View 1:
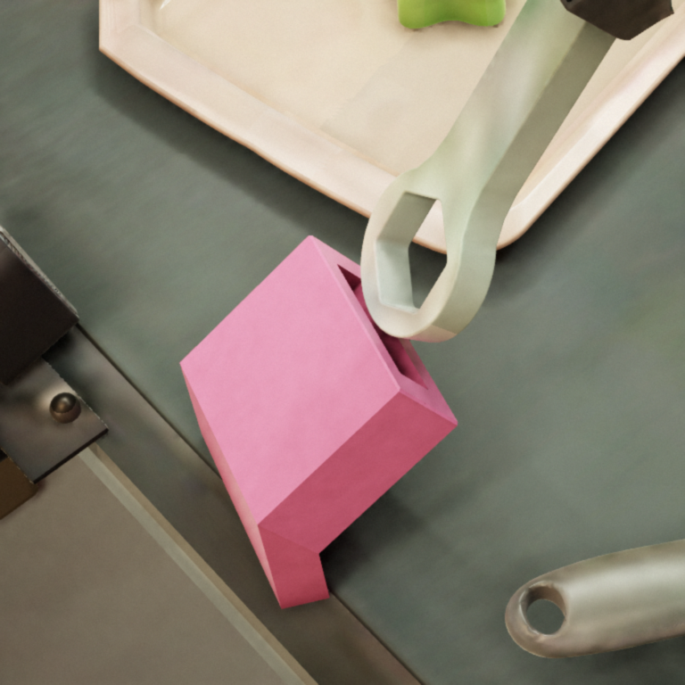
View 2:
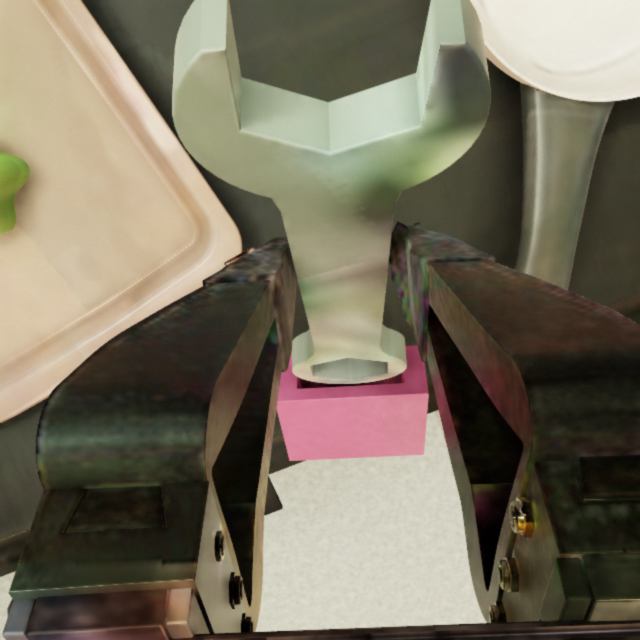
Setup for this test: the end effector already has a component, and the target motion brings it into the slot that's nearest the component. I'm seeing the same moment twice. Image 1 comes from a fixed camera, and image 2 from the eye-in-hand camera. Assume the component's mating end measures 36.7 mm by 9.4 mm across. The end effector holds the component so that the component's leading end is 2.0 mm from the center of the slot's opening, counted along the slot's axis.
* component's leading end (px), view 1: [387, 319]
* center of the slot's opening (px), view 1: [381, 325]
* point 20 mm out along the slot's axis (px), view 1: [446, 263]
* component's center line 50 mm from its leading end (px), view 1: [498, 139]
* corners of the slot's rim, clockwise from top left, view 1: [336, 263], [363, 280], [428, 390], [400, 373]
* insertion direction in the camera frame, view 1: [-0.69, 0.67, 0.27]
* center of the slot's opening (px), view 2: [350, 374]
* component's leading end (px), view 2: [349, 370]
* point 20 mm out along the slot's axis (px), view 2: [347, 339]
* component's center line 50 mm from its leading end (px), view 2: [347, 324]
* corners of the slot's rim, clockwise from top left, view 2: [297, 365], [402, 359], [404, 383], [297, 388]
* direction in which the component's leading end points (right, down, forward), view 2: [0.06, 0.33, 0.94]
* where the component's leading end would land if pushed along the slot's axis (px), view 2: [350, 374]
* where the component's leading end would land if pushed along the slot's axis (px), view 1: [381, 325]
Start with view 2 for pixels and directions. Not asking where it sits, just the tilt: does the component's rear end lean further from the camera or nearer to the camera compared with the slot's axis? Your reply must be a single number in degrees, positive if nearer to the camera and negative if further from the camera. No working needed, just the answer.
+20.0
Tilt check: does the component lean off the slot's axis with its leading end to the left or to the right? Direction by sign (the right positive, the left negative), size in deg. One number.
-0.4
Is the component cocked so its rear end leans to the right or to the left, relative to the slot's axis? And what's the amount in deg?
right, 0.4 degrees
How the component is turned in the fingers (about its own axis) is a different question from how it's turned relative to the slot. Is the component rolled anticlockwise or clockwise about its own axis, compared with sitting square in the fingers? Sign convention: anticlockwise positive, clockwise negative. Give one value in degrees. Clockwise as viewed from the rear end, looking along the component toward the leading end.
-0.8
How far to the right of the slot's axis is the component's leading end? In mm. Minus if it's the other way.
0
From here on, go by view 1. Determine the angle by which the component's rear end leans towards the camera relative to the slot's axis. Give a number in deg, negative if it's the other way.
+15.5
